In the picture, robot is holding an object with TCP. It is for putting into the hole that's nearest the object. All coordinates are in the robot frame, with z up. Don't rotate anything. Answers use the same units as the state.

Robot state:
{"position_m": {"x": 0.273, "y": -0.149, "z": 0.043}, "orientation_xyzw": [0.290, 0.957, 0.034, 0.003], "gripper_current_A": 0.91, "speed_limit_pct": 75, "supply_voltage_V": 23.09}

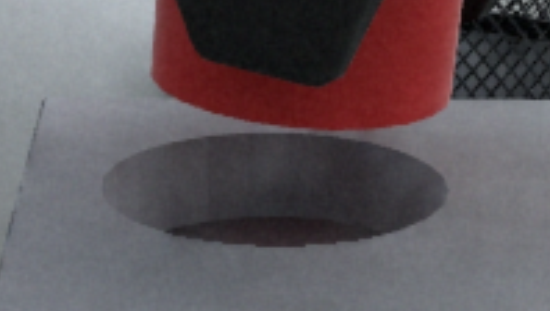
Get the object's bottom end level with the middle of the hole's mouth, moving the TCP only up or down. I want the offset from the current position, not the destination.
{"x": 0.000, "y": 0.000, "z": -0.008}
